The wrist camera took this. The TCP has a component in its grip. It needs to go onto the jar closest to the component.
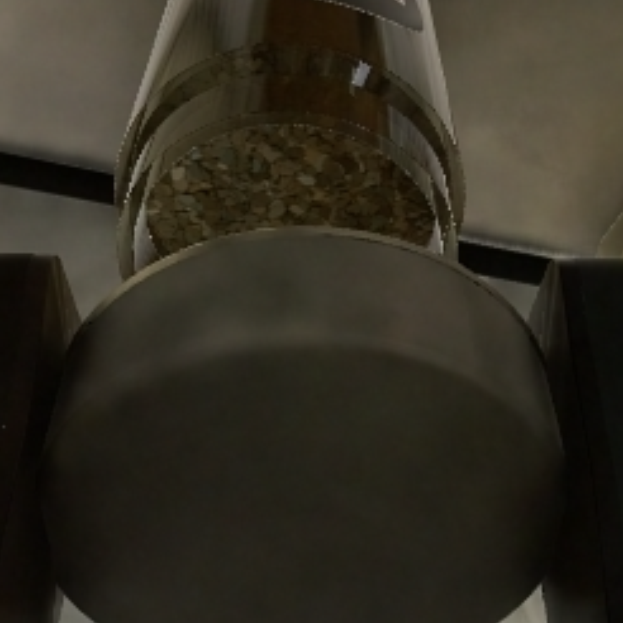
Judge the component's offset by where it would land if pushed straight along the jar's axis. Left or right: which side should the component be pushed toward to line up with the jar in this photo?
left
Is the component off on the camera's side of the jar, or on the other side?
the camera's side
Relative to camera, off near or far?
Near
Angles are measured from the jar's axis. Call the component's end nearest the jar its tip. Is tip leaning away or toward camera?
toward
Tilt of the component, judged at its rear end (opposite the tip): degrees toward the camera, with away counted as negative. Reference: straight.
-3°
